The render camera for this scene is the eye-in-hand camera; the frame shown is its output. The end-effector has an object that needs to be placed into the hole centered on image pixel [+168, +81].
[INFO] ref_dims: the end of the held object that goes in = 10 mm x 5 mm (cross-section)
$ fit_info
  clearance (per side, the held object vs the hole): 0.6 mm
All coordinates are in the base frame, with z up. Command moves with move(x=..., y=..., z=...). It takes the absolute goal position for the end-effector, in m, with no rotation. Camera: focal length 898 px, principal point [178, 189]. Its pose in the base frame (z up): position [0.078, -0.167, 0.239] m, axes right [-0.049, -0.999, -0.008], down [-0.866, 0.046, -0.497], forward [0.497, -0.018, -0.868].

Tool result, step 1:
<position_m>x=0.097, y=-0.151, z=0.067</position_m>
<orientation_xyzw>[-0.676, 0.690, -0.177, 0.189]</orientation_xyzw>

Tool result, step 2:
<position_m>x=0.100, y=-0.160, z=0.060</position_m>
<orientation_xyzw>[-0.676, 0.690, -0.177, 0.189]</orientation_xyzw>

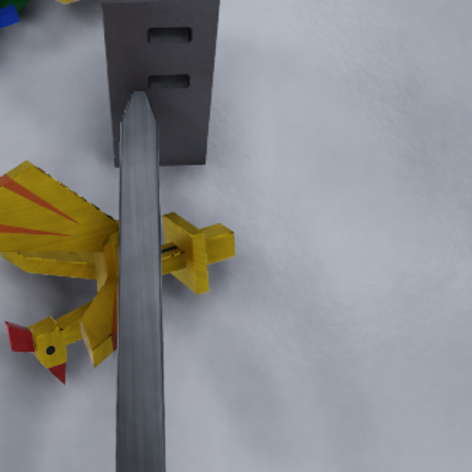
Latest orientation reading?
[-0.676, 0.690, -0.177, 0.189]
